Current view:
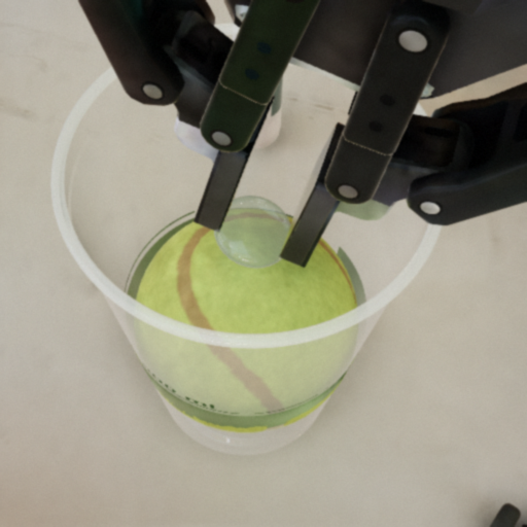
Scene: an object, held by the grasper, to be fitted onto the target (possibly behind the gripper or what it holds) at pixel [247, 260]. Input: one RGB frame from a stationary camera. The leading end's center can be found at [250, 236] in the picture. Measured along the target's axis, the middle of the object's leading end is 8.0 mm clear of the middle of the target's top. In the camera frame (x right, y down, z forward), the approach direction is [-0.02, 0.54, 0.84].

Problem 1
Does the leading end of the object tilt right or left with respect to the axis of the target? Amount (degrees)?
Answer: Left, 12 degrees

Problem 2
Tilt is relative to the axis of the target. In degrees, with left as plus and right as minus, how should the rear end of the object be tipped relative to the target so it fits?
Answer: +12°

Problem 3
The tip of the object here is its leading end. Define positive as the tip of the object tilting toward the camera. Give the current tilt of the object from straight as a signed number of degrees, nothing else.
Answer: -4

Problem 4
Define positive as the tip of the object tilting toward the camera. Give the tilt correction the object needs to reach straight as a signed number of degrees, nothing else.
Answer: 4

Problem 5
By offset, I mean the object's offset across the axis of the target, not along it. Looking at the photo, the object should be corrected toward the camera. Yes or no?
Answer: Yes

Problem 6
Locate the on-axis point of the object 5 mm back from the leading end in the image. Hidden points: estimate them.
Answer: [255, 227]

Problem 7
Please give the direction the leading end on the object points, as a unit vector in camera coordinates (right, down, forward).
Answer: [-0.22, 0.46, 0.86]

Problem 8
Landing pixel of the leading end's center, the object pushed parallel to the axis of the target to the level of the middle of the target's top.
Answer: [250, 253]

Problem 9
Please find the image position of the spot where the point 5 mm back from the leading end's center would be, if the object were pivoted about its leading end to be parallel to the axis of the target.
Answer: [251, 226]
